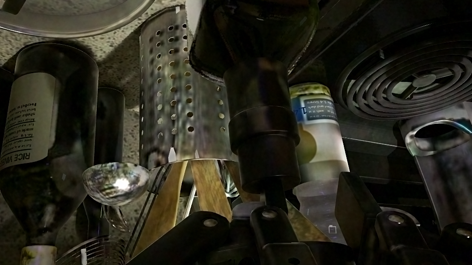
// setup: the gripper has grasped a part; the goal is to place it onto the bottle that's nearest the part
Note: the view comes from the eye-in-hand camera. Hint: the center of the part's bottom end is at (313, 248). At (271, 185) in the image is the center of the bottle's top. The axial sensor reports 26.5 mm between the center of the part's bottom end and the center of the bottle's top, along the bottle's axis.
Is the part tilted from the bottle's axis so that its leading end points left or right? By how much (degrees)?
Right, 8°
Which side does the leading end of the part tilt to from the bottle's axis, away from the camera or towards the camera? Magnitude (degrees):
Away, 4°
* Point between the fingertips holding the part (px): (306, 189)
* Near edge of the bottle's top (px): (268, 176)
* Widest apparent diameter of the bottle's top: 59 px
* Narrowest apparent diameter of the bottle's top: 17 px
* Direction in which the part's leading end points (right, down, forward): [0.04, -0.89, 0.46]
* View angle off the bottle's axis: 73°
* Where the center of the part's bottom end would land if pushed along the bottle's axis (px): (301, 183)
